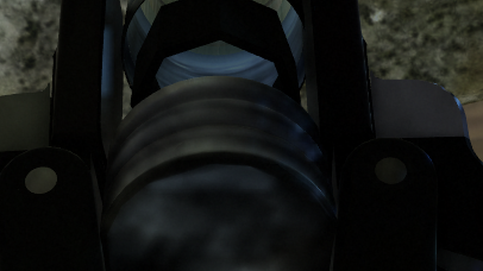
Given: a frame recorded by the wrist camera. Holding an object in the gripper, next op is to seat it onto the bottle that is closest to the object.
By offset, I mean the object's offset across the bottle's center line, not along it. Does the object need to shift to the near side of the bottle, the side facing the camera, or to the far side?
near

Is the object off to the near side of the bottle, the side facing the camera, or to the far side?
far

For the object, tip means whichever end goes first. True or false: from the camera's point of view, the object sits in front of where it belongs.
False

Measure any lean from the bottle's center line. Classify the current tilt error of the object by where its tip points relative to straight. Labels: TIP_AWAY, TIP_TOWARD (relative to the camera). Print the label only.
TIP_TOWARD

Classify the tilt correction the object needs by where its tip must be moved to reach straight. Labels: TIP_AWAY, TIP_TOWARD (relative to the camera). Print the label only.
TIP_AWAY
